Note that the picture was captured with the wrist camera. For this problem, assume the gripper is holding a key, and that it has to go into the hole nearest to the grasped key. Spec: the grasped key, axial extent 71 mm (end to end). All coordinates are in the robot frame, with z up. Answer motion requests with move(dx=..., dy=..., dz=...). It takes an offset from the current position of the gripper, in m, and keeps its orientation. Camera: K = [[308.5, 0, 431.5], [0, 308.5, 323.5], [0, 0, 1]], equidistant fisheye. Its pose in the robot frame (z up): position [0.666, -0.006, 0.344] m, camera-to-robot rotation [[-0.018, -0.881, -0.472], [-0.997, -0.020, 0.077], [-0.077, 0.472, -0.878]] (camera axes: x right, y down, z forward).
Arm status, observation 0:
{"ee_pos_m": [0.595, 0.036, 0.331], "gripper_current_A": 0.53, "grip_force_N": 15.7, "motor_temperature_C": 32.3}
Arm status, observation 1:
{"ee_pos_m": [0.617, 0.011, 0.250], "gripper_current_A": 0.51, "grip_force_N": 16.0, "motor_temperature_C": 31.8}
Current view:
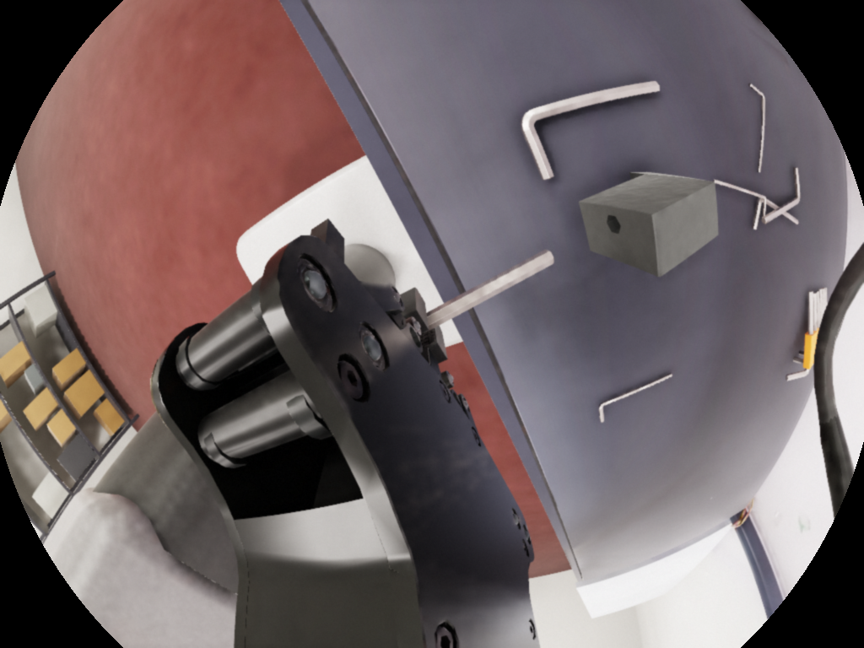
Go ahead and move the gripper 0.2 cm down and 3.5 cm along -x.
move(dx=-0.035, dy=0.000, dz=-0.002)
